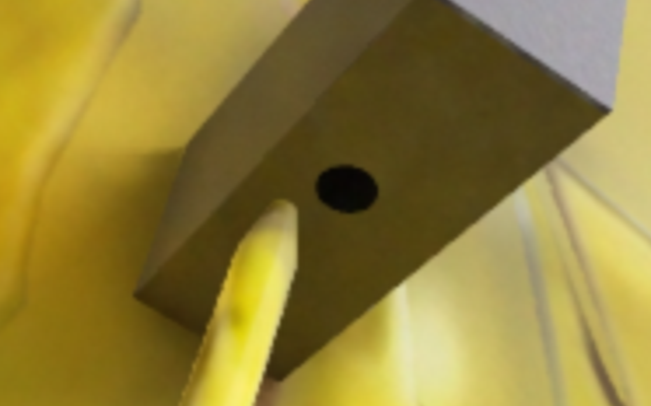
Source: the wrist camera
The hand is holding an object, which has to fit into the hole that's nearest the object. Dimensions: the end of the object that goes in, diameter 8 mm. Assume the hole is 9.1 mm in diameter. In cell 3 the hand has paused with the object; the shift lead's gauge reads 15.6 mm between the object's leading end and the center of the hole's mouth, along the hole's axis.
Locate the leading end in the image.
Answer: (282, 212)

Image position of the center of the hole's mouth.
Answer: (346, 189)

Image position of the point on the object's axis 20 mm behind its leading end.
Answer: (252, 299)

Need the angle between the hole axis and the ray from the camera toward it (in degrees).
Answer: 43

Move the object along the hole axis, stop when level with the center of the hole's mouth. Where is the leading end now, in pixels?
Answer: (304, 135)

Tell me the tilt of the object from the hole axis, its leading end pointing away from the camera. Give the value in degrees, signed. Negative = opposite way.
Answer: 10

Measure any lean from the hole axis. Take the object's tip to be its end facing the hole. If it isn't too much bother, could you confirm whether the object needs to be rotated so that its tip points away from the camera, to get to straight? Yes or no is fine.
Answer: No

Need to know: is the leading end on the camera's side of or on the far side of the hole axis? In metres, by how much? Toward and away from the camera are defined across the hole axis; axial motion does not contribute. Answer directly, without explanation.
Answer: 0.0079 m to the camera's side

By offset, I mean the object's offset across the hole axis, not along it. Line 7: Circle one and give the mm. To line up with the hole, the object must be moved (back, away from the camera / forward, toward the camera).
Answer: Back, away from the camera, 7.9 mm
